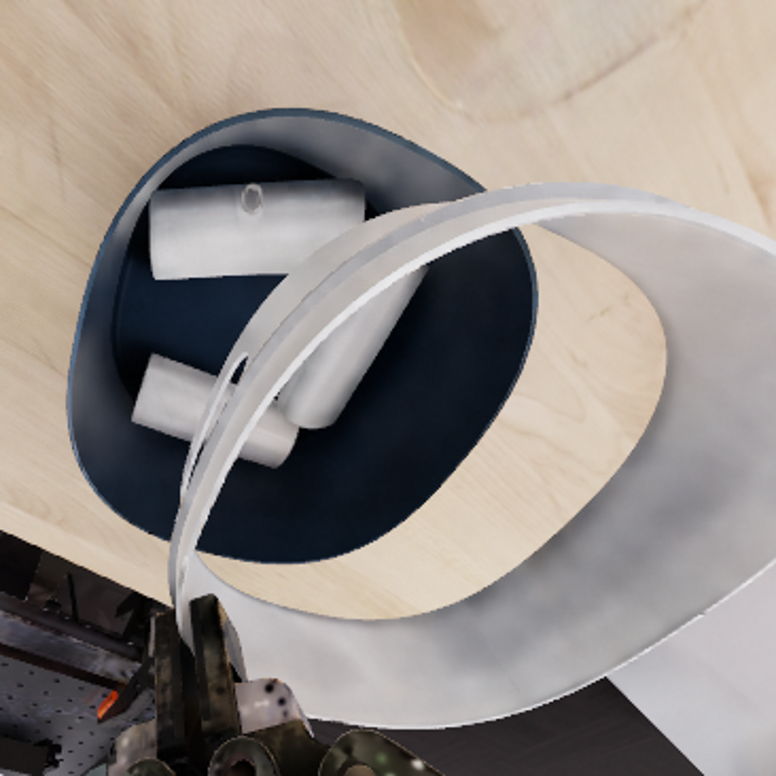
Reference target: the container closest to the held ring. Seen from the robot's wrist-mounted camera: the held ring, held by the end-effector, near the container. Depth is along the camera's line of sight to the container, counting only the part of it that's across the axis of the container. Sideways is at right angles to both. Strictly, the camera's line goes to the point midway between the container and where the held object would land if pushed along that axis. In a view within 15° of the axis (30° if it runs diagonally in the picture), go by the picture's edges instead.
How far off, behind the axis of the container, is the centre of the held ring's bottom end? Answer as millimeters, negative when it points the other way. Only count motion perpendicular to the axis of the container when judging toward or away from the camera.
29.5
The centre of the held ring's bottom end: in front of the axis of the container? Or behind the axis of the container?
Behind
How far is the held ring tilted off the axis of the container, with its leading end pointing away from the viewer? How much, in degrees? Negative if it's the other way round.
1
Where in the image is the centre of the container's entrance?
(287, 406)
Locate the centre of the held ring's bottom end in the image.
(403, 474)
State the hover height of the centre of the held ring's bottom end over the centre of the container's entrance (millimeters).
20.4
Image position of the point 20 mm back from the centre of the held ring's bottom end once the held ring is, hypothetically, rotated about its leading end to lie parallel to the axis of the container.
(435, 517)
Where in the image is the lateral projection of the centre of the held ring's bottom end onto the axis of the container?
(302, 438)
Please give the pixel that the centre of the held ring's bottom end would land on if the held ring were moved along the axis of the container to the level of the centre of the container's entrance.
(377, 440)
